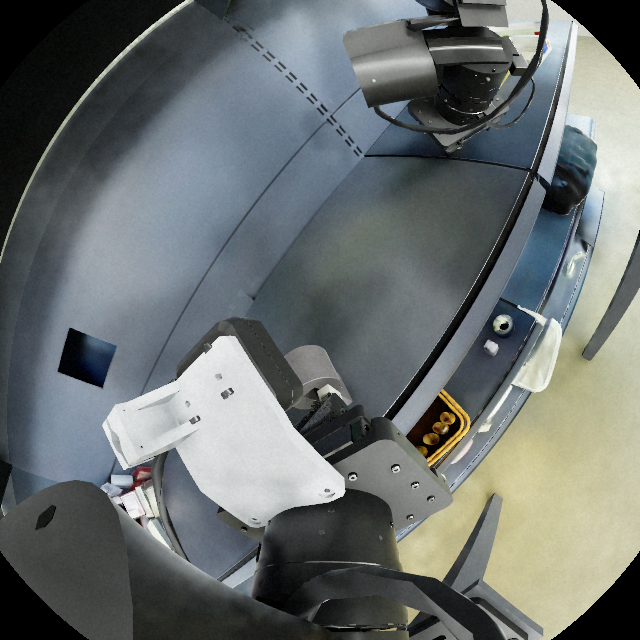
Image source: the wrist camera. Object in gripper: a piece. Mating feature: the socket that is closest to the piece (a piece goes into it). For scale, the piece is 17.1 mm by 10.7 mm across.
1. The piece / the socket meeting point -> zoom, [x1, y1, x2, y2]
[270, 340, 370, 440]
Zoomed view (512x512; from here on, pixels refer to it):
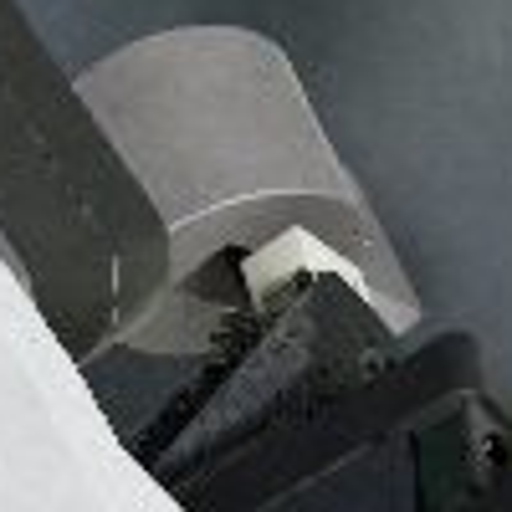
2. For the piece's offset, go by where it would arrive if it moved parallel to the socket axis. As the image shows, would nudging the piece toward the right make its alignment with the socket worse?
Yes
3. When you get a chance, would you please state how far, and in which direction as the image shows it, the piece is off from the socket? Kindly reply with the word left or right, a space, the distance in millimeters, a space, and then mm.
right 9.6 mm
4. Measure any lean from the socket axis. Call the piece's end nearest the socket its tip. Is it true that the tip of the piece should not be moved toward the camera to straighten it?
No
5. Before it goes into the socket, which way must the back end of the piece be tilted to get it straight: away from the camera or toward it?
The back end must be tilted 8° away from the camera.
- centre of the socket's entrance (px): [239, 279]
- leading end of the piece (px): [300, 264]
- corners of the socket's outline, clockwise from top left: [168, 290], [228, 242], [306, 268], [248, 313]
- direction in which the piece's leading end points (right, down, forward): [-0.22, -0.57, 0.79]
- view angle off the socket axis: 60°
